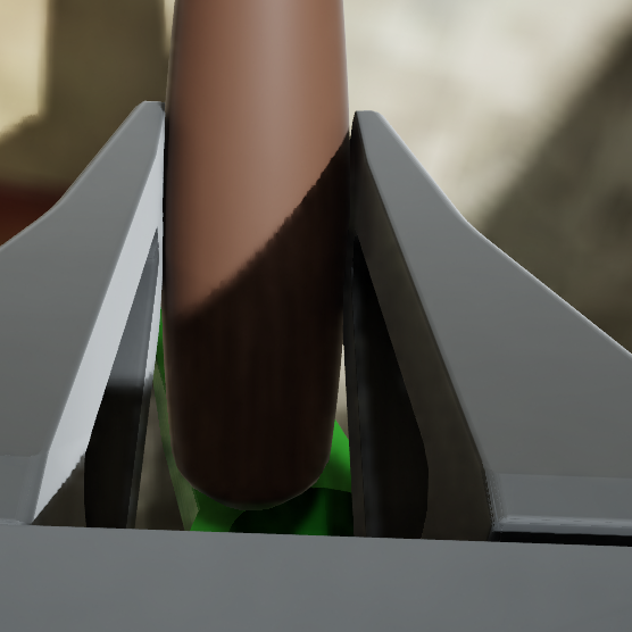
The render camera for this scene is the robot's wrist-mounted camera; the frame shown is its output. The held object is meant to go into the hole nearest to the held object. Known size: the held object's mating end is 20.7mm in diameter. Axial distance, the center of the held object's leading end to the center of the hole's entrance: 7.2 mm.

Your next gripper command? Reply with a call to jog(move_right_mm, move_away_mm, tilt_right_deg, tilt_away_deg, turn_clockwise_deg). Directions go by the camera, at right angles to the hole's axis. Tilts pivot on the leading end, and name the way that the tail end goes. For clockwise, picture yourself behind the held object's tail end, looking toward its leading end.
jog(6.7, -4.6, -6, -1, 0)
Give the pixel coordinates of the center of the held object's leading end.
(250, 481)
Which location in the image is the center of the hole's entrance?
(309, 542)
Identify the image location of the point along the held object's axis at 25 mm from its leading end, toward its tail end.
(253, 312)
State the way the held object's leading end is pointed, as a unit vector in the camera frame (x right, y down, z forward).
[-0.02, 0.88, 0.47]
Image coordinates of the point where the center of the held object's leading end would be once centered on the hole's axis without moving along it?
(305, 498)
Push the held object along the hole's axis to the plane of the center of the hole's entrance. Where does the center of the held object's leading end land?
(255, 524)
